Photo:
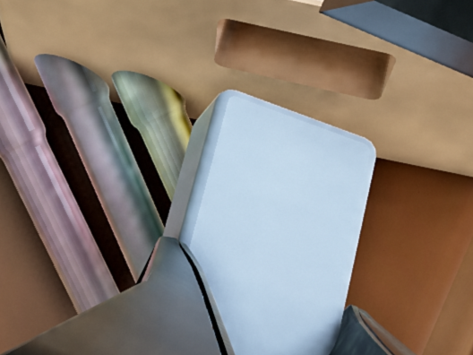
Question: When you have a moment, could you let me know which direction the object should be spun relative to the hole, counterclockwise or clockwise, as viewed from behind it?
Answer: Counterclockwise
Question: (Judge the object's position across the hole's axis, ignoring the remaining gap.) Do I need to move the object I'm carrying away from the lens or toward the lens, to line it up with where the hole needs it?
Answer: I need to move it toward the lens.
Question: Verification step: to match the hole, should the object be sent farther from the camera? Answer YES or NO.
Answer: NO
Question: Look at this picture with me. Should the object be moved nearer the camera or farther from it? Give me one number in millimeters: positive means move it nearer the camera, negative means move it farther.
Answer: +5 mm
